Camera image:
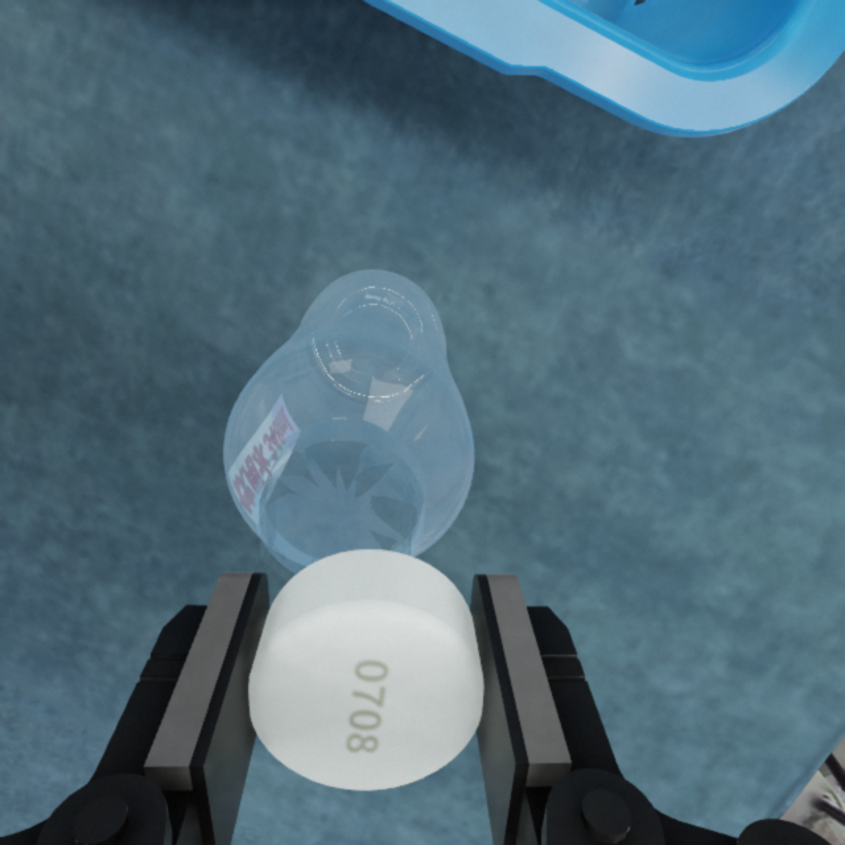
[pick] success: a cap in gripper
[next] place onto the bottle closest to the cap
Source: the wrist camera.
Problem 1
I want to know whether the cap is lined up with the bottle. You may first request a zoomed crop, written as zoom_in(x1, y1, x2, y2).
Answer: zoom_in(140, 350, 580, 790)
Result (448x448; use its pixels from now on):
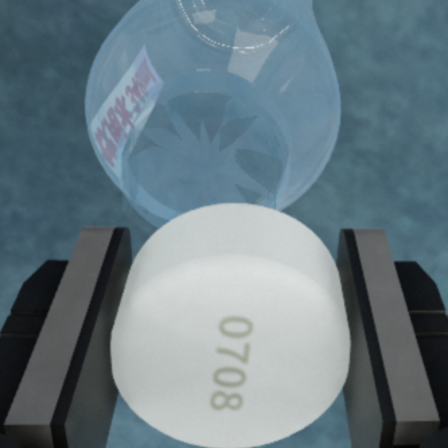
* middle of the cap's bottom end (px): (234, 290)
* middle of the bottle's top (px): (199, 186)
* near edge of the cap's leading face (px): (248, 199)
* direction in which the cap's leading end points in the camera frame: [-0.04, -0.35, 0.94]
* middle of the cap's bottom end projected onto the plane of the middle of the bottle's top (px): (238, 242)
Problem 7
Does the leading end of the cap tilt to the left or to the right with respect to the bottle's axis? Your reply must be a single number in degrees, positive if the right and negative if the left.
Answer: -0.9
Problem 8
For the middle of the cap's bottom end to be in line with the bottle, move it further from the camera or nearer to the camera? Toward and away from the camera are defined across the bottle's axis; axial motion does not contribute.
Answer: nearer
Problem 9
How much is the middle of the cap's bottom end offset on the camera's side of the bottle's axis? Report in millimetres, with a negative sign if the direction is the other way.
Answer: -11.1
